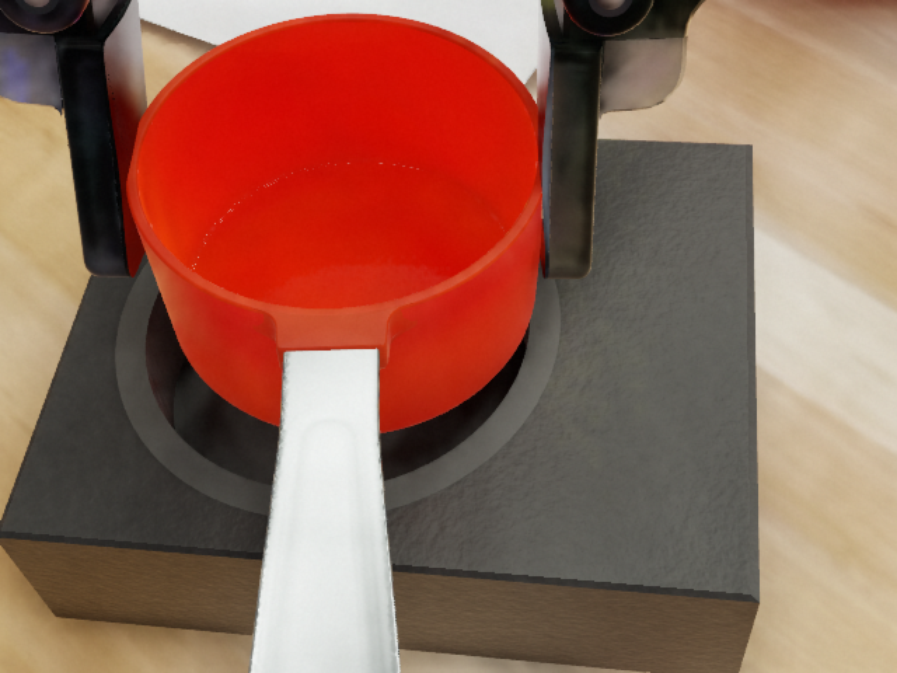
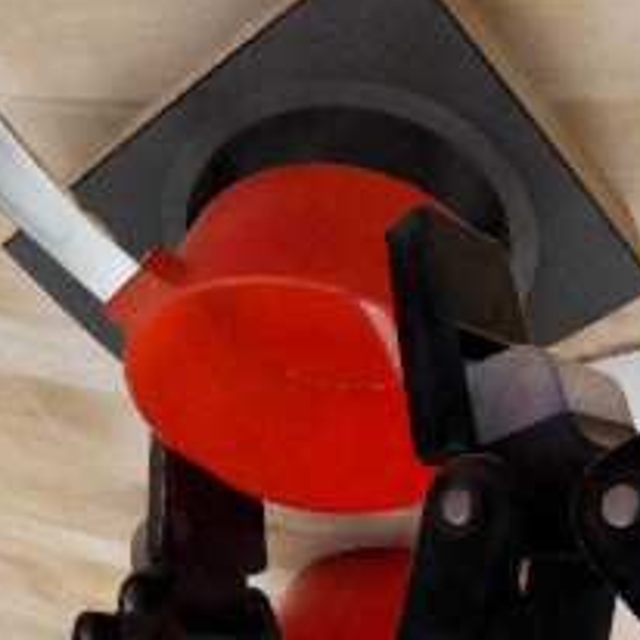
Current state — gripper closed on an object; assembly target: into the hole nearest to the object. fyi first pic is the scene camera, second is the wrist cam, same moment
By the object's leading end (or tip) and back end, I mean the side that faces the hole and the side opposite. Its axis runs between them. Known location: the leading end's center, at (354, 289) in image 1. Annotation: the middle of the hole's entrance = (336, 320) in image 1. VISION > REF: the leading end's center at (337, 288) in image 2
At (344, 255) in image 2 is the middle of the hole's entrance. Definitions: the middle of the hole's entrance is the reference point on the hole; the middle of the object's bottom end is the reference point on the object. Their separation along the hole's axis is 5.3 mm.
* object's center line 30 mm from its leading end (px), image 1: (339, 163)
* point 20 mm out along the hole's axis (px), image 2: (330, 322)
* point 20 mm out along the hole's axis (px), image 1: (319, 244)
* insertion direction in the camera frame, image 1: [0.07, 0.59, 0.81]
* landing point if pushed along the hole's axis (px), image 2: (340, 272)
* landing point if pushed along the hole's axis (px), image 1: (358, 308)
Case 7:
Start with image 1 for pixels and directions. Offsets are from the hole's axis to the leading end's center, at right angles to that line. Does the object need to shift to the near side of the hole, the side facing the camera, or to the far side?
near
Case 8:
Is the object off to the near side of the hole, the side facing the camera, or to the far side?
far
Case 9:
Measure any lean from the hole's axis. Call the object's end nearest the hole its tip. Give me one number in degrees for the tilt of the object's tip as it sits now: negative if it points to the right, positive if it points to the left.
+3°
